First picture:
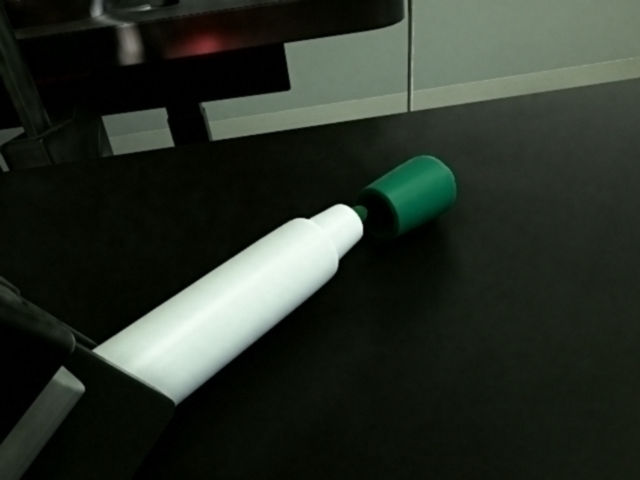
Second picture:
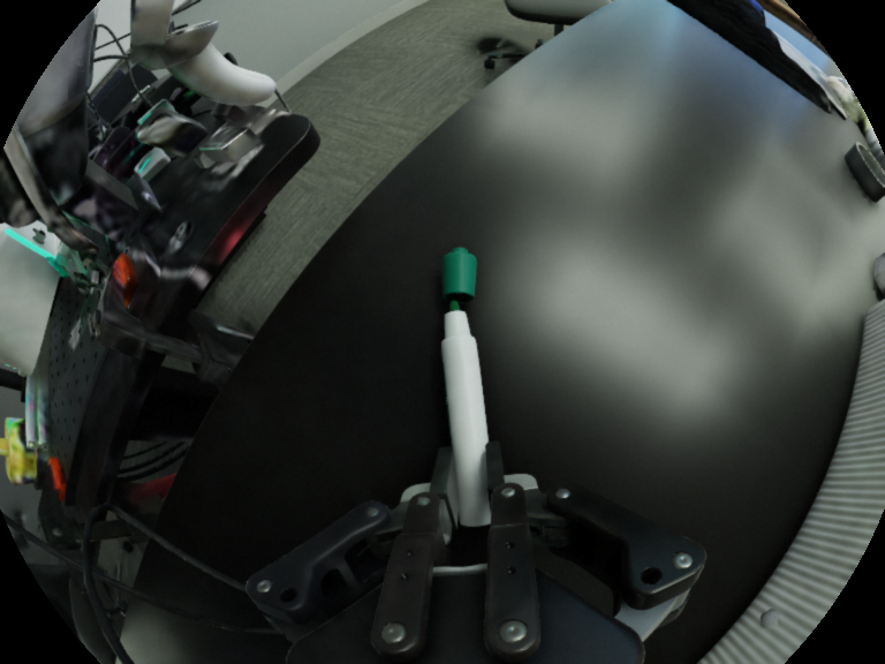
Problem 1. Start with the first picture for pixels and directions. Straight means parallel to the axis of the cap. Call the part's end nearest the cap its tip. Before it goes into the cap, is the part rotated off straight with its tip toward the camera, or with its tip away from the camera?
It's rotated with its tip away from the camera.
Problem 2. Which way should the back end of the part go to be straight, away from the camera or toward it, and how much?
Away from the camera, 8 degrees.
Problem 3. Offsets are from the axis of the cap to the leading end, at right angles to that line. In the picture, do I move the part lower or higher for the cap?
Move it lower in the picture.
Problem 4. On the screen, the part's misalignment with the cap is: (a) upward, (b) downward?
(a) upward
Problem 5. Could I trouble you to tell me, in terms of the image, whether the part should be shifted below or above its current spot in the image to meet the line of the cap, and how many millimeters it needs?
Below, 2.7 mm
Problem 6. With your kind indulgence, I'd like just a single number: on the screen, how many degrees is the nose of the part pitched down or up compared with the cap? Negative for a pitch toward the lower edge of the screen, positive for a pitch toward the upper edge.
+6°
